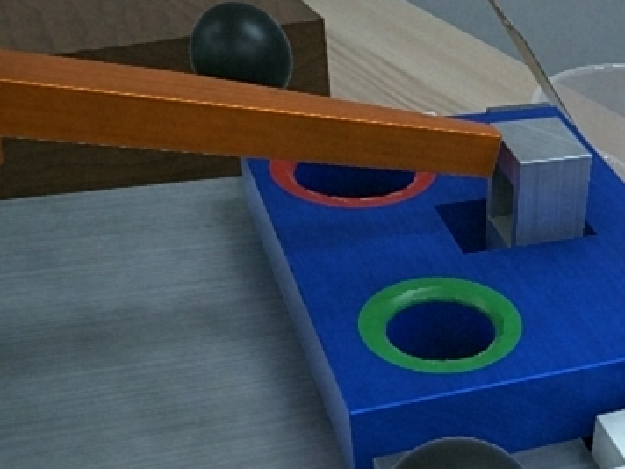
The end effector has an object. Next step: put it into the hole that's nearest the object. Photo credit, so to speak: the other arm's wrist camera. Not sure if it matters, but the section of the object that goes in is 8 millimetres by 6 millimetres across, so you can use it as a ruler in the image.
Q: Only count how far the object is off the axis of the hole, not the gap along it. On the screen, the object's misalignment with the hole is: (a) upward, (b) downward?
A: (a) upward
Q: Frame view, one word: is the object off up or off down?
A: up
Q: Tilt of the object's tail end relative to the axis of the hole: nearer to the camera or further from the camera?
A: nearer
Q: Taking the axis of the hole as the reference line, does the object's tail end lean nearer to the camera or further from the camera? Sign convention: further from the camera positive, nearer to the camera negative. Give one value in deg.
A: -11.8
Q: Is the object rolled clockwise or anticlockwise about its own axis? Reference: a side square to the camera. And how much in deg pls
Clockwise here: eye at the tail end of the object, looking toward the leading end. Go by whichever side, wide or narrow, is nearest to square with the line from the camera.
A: clockwise, 21.7°
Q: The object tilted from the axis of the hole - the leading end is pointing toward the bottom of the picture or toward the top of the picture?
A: down
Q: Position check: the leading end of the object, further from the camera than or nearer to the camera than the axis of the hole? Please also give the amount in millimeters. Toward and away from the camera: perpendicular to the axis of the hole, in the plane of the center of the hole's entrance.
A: nearer, 3.8 mm
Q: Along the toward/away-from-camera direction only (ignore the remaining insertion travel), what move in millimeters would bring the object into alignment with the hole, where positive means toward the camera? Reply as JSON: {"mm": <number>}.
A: {"mm": -3.8}
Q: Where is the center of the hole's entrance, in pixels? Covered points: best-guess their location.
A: [502, 203]
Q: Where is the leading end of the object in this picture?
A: [493, 151]
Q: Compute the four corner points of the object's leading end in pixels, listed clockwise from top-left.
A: [492, 124], [505, 136], [494, 179], [482, 166]
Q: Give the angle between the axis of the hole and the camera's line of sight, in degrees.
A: 71.2°
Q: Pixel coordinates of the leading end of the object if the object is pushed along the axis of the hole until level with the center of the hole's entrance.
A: [502, 150]
